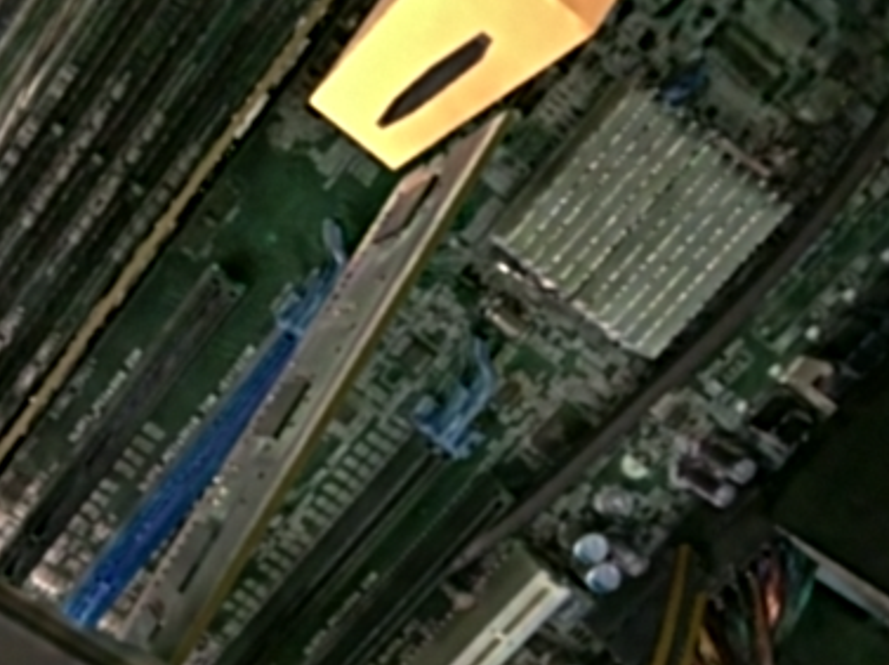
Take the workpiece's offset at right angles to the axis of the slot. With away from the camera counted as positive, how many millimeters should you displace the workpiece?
3.3 mm
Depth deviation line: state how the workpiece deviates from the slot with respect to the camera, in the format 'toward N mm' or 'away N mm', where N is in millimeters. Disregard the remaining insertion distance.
toward 3.3 mm
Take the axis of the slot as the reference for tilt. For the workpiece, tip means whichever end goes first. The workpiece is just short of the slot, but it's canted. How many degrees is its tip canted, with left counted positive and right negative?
+2°
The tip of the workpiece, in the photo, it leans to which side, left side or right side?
left
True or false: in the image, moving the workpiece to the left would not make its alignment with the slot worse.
True
